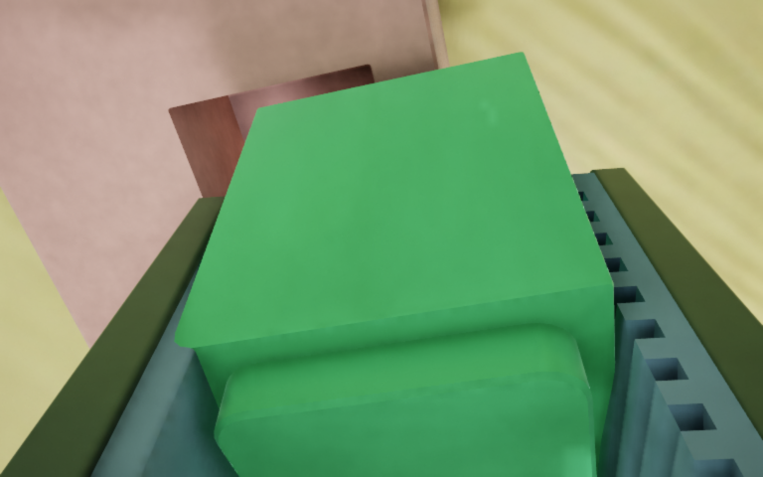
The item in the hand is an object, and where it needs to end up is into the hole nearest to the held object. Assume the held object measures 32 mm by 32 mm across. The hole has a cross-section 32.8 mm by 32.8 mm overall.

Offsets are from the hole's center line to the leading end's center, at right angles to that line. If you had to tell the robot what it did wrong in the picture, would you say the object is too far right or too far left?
I'd say it's too far right.
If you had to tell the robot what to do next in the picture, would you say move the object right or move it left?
I'd say move it left.
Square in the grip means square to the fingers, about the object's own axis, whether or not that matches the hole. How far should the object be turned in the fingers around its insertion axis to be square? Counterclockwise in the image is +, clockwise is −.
-8°
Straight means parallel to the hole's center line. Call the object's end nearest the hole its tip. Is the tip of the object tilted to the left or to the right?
The tip is tilted to the left.
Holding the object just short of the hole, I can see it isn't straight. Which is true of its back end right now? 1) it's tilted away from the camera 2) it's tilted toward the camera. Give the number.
1
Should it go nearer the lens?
No
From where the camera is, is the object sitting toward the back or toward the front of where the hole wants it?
front
